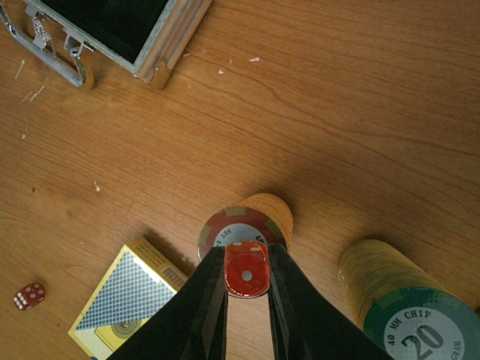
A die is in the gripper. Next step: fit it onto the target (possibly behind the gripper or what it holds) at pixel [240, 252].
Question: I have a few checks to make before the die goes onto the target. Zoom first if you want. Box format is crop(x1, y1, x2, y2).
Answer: crop(170, 150, 360, 340)
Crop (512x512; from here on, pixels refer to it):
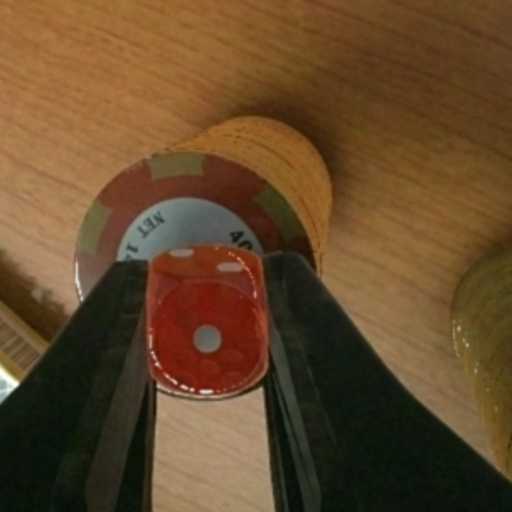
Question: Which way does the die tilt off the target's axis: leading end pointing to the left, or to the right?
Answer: Left
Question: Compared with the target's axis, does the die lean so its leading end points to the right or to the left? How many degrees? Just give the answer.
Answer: Left, 13°
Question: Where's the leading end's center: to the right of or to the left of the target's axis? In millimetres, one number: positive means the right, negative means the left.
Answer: 3
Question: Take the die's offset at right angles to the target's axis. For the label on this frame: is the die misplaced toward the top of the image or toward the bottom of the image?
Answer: Bottom
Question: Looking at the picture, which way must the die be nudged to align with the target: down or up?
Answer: Up
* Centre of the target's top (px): [190, 276]
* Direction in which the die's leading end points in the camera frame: [0.02, -0.05, 1.00]
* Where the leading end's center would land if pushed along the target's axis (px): [209, 289]
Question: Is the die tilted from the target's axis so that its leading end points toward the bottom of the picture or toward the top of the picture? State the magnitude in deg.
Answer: Up, 1°
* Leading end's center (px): [206, 294]
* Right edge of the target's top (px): [318, 287]
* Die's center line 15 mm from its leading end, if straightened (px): [181, 332]
